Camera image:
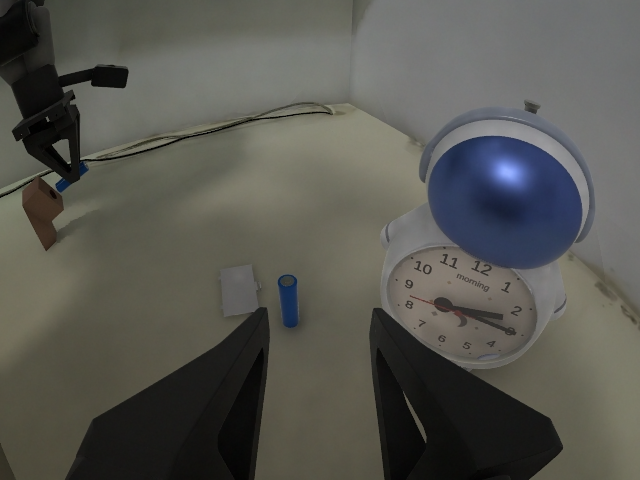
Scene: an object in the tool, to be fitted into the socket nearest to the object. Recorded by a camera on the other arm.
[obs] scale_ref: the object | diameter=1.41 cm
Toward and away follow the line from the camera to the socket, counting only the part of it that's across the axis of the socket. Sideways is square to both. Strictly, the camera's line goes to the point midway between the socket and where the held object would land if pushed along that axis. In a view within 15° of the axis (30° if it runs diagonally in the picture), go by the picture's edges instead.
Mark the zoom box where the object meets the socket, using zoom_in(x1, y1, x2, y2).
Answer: zoom_in(10, 130, 110, 230)
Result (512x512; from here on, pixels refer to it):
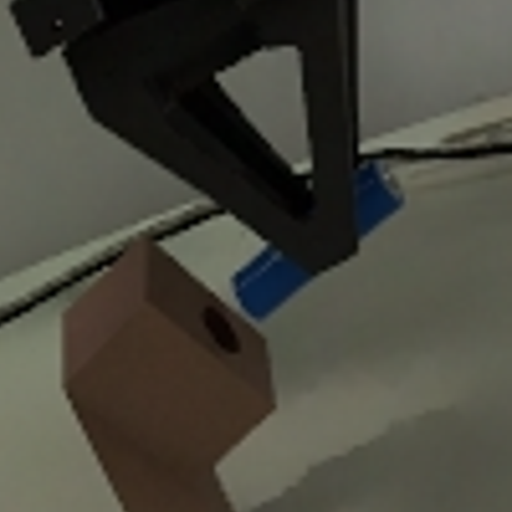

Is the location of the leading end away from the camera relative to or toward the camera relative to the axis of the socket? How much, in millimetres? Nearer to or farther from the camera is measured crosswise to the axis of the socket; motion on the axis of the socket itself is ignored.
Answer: Can't tell exactly from this view: probably between 17.0 mm toward and 2.0 mm toward. A closer look or another angle would help.
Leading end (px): [246, 299]
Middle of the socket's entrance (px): [220, 329]
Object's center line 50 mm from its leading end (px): [392, 179]
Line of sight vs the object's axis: 69 degrees
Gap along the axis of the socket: 12.5 mm
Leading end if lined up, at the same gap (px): [253, 299]
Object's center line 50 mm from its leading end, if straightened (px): [389, 174]
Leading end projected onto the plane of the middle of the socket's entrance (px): [213, 330]
